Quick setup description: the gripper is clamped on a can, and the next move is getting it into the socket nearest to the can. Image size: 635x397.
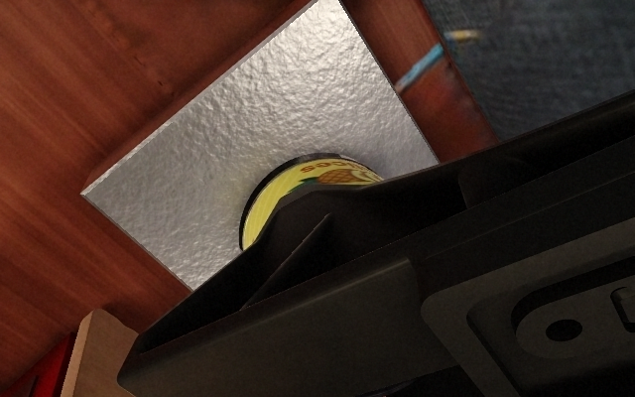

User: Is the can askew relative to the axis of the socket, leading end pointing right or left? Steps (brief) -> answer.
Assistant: Leading end at [323, 235]
10 mm back along its center line: [331, 245]
If it were straight, that would be at [332, 244]
The difference has a component of 1.4 px left
At about 2.48 px/mm, that's 1.4 / 2.48 = 0.6 mm
Its back end leans asin(0.6 / 10) = 3° that way, so its leading end points right
Answer: right

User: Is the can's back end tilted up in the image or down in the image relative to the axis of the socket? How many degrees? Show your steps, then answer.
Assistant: Leading end at [323, 235]
10 mm back along its center line: [331, 245]
If it were straight, that would be at [332, 244]
The difference has a component of 0.7 px down in the image
At about 2.43 px/mm, that's 0.7 / 2.43 = 0.3 mm
Its back end leans asin(0.3 / 10) = 2° that way, so its leading end points up in the image
Answer: down, 2°
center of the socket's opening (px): [318, 230]
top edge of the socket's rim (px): [318, 151]
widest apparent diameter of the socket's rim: 159 px
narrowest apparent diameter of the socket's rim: 138 px
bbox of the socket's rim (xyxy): [238, 152, 389, 301]
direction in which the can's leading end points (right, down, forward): [-0.28, -0.32, 0.91]
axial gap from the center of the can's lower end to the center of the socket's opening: 6.9 mm
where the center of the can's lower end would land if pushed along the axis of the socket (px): [317, 229]
